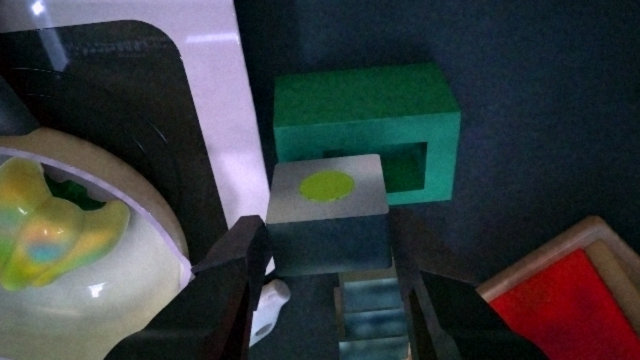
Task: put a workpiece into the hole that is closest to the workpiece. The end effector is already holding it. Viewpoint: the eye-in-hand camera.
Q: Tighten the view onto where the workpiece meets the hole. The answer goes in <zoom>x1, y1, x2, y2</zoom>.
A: <zoom>150, 20, 490, 360</zoom>
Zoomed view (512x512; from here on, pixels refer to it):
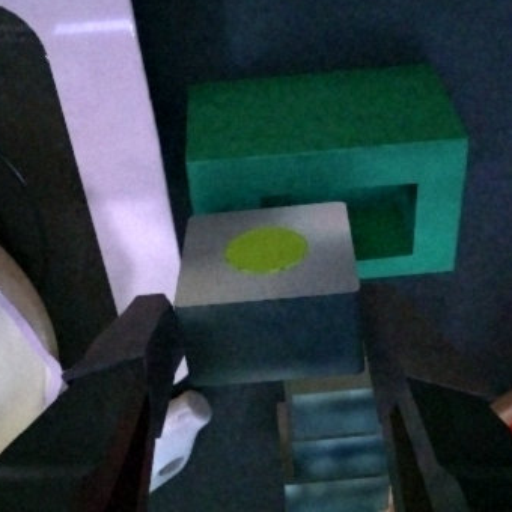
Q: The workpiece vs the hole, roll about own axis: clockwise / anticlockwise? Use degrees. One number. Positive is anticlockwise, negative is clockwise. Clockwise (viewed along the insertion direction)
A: 3
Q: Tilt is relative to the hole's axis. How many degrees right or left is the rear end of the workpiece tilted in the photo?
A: 3° left.
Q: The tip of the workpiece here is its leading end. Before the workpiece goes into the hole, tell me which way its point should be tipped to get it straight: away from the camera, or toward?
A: Toward
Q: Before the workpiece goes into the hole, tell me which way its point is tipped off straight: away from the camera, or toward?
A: Away
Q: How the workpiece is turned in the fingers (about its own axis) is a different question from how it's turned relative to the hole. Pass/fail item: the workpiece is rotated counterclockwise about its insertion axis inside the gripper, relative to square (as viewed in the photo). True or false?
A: True
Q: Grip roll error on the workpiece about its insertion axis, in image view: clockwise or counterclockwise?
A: counterclockwise
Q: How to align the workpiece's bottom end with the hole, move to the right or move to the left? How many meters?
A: right, 0.0174 m
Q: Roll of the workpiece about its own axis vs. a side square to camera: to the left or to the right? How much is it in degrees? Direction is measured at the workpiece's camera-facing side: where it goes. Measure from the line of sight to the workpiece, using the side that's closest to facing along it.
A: left, 6°
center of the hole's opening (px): (338, 227)
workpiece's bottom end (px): (271, 246)
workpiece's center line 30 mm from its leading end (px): (271, 320)
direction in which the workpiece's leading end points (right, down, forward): [0.02, -0.52, 0.85]
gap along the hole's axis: 0.0066 m
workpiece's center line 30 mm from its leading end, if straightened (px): (280, 331)
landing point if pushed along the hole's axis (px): (269, 229)
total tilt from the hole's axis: 7°
